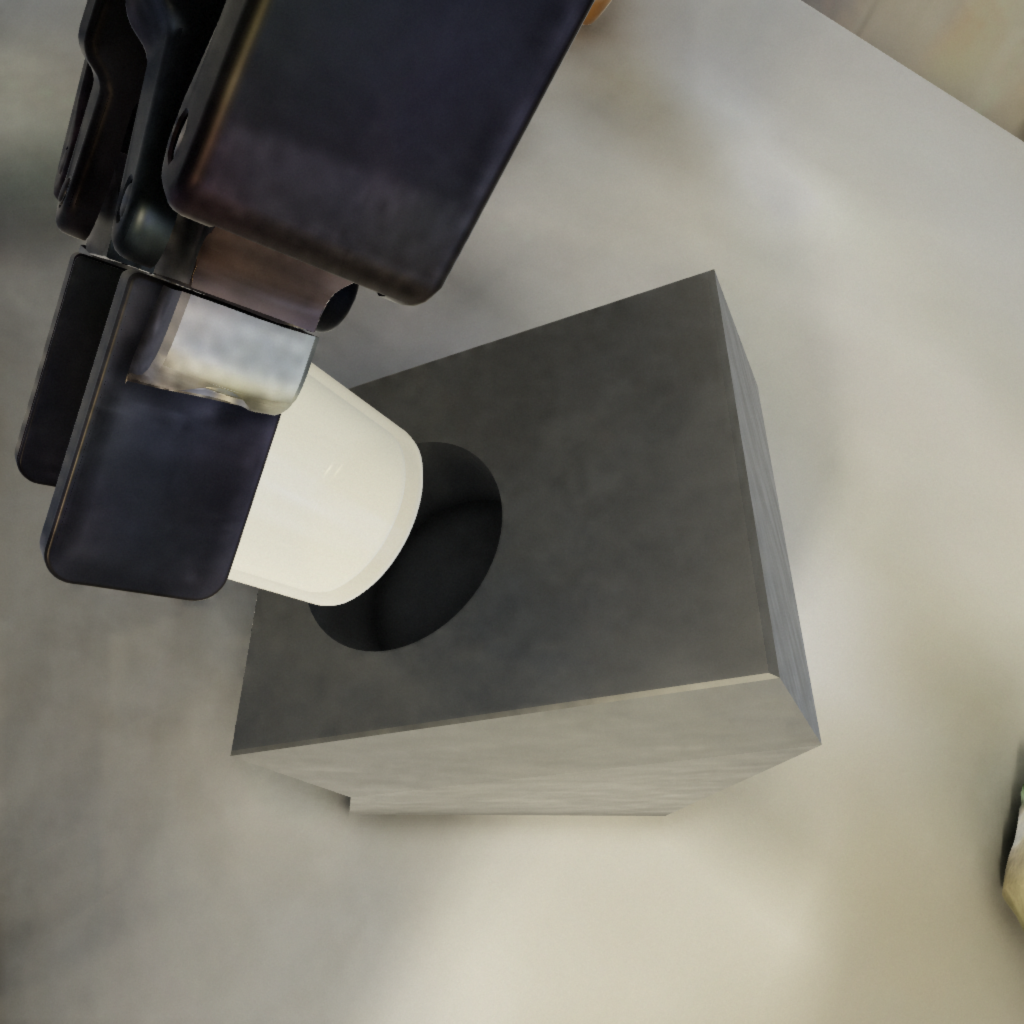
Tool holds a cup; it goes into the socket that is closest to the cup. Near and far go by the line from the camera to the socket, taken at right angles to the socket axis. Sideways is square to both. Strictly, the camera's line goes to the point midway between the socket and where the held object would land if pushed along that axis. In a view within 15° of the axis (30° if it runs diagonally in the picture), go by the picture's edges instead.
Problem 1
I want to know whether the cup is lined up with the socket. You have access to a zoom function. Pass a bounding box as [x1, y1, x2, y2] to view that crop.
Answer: [180, 340, 540, 700]
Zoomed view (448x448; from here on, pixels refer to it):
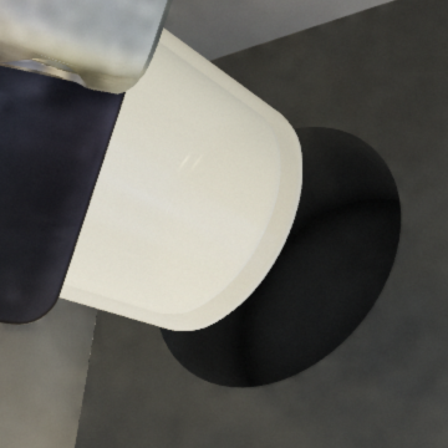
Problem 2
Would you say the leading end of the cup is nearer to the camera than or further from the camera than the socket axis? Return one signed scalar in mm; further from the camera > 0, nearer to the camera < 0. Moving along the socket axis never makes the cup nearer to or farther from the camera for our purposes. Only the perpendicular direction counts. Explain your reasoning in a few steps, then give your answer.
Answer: Leading end at (231, 223), socket at (272, 250)
Gap along the axis ≈ 5.8 mm
Pushed straight in, it lands at (253, 241)
Its miss has a component of 20.3 px further from the camera
Scale that way ≈ 5.02 px/mm
Offset = 20.3 / 5.02 = 4.0 mm
Answer: 4.0
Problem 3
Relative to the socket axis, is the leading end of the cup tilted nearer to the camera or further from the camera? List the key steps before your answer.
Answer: Leading end at (231, 223)
20 mm back along its center line: (110, 163)
If it were straight, that would be at (142, 152)
The difference has a component of 23.3 px further from the camera
At about 4.92 px/mm, that's 23.3 / 4.92 = 4.7 mm
Its tail end leans asin(4.7 / 20) = 14° that way, so its leading end points nearer to the camera
Answer: nearer
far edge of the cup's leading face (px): (191, 184)
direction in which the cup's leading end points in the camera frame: [0.68, 0.40, 0.61]
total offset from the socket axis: 4.1 mm
